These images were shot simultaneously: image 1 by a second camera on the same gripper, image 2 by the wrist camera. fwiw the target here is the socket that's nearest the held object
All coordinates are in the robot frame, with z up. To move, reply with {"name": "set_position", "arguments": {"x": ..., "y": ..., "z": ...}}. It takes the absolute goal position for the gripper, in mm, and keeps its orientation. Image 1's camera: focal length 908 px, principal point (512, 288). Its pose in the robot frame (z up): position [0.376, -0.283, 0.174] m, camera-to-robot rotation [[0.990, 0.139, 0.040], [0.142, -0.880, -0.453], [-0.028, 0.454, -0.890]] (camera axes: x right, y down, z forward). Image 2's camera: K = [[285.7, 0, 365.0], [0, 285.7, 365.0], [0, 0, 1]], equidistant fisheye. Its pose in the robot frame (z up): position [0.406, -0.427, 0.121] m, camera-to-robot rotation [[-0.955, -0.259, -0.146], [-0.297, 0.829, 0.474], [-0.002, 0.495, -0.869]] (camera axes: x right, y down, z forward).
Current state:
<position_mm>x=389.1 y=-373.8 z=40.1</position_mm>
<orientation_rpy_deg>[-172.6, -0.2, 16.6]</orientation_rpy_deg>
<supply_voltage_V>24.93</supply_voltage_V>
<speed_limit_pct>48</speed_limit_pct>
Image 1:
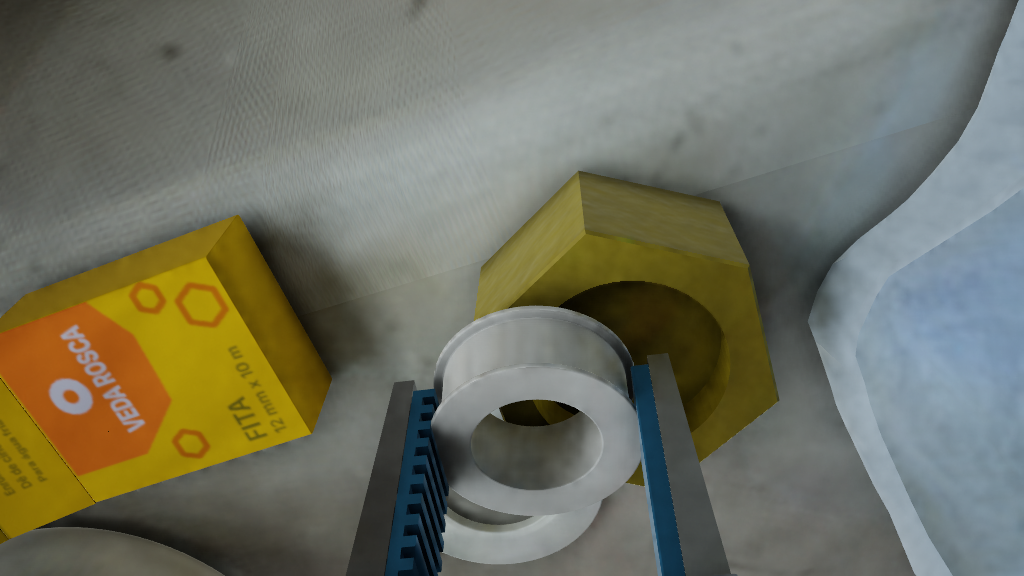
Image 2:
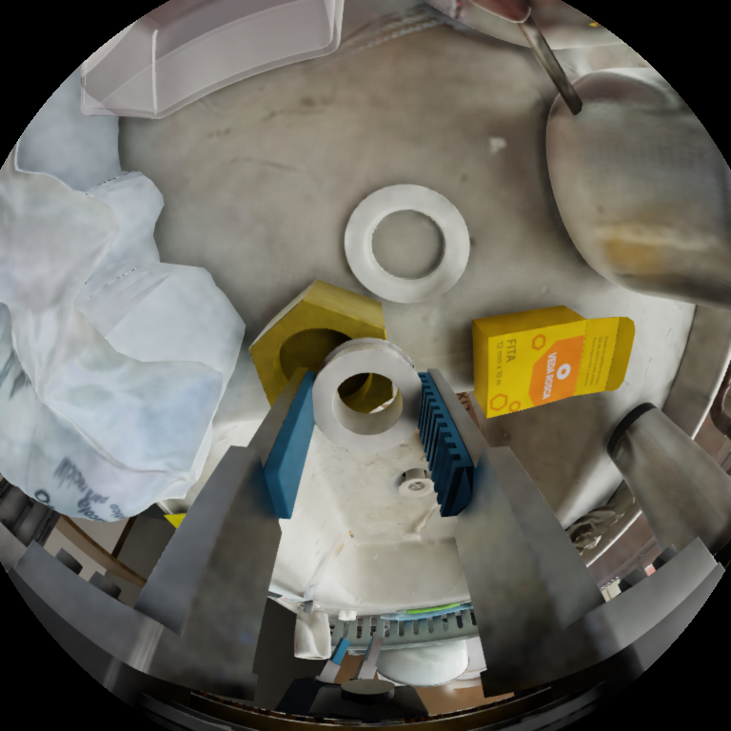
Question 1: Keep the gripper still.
{"name": "set_position", "arguments": {"x": 389.1, "y": -373.8, "z": 40.1}}
